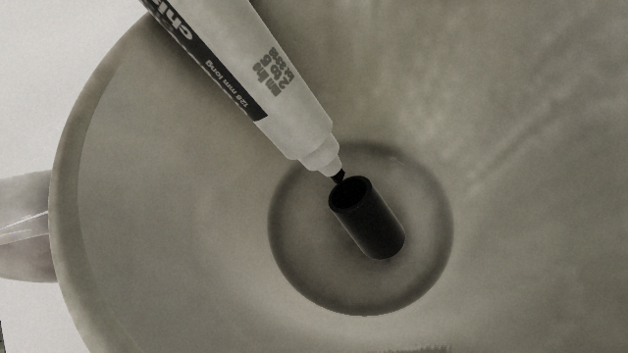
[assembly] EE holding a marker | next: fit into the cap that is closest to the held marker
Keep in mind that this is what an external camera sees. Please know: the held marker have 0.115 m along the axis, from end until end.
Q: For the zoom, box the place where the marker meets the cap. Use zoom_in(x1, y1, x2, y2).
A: zoom_in(270, 90, 420, 240)
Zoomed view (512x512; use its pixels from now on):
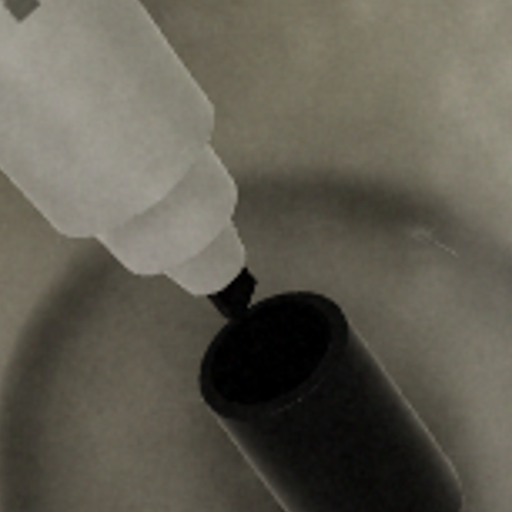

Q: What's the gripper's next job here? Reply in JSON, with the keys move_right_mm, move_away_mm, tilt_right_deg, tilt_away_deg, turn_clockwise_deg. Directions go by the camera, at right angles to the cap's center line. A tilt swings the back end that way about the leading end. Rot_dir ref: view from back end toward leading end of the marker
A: {"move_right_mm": -0.2, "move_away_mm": 0.2, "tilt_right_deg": 3, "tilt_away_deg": 0, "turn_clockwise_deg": 0}

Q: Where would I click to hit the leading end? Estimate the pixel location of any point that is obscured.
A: [242, 310]

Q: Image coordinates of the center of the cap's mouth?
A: [269, 351]

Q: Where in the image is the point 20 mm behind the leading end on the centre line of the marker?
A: [123, 164]

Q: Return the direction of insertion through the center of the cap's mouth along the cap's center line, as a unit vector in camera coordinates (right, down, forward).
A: [0.52, 0.66, 0.55]

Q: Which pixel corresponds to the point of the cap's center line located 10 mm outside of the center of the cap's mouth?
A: [223, 286]

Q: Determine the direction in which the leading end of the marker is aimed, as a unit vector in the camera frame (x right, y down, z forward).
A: [0.56, 0.62, 0.54]

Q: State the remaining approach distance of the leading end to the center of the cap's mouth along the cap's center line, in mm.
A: 6.4 mm

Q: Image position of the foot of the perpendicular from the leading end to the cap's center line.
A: [240, 310]

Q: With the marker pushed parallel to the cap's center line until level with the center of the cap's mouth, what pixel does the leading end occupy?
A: [271, 351]
